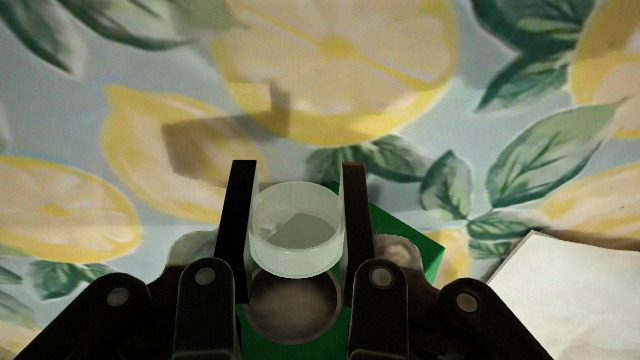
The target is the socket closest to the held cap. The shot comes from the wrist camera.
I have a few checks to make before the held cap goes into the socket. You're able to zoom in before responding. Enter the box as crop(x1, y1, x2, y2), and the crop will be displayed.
crop(150, 80, 430, 360)
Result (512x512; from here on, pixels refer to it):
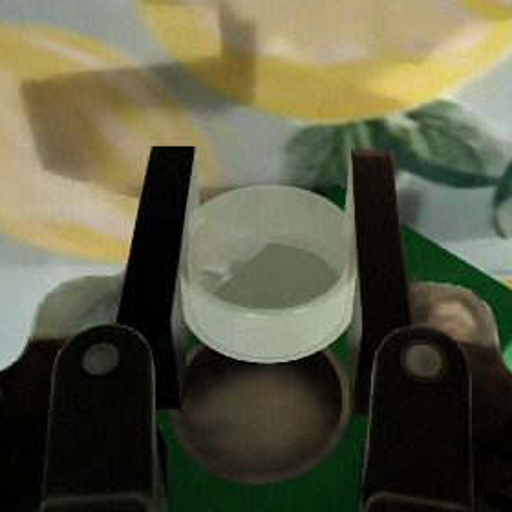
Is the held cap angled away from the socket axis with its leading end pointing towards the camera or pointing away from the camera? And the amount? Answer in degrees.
Towards, 7 degrees
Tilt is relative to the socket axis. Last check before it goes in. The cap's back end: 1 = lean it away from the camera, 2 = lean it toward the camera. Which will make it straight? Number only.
2
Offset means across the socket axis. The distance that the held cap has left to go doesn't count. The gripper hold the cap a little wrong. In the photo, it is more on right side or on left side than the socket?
Right side
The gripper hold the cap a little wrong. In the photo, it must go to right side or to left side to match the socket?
Left side
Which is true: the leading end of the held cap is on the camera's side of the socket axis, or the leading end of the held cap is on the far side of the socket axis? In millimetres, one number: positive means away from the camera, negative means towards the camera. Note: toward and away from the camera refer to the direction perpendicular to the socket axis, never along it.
-1.9
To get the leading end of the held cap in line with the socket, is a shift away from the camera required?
Yes
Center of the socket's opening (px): [259, 396]
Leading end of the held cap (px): [269, 296]
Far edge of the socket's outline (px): [257, 327]
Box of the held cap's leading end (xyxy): [179, 235, 357, 367]
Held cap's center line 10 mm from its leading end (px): [268, 250]
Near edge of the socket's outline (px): [261, 475]
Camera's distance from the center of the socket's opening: 17.1 cm
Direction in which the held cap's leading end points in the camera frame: [-0.02, 0.77, 0.64]
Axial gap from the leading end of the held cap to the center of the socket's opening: 33.9 mm
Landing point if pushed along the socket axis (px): [271, 405]
